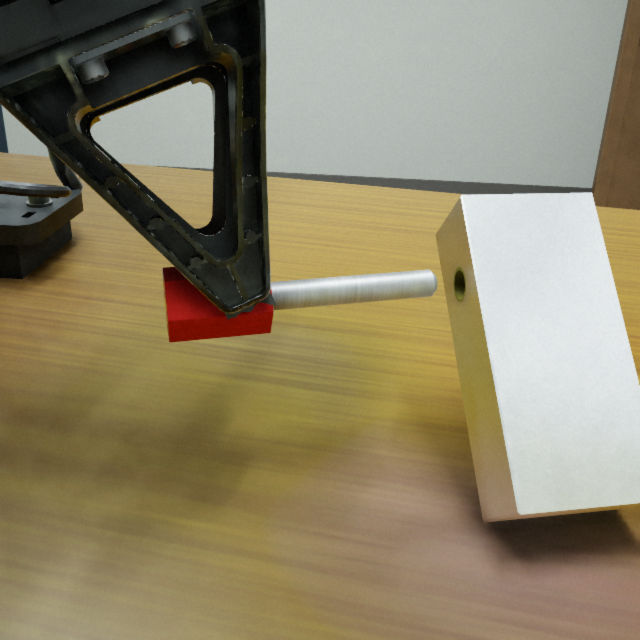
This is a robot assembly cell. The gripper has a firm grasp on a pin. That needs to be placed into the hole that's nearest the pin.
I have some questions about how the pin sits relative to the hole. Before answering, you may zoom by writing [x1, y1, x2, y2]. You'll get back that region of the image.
[320, 220, 480, 380]
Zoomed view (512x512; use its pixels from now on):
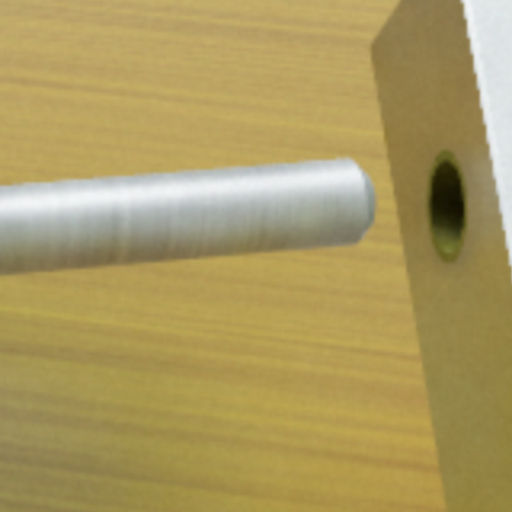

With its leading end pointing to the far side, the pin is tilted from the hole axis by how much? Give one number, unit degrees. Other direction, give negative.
3

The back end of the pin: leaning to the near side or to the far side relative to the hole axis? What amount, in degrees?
3 degrees to the near side
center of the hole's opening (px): (446, 206)
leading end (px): (365, 200)
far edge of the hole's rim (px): (430, 207)
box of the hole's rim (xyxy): [430, 160, 463, 253]
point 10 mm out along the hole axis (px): (343, 210)
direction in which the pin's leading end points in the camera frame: [0.97, -0.09, 0.22]
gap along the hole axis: 8 mm
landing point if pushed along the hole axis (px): (446, 197)
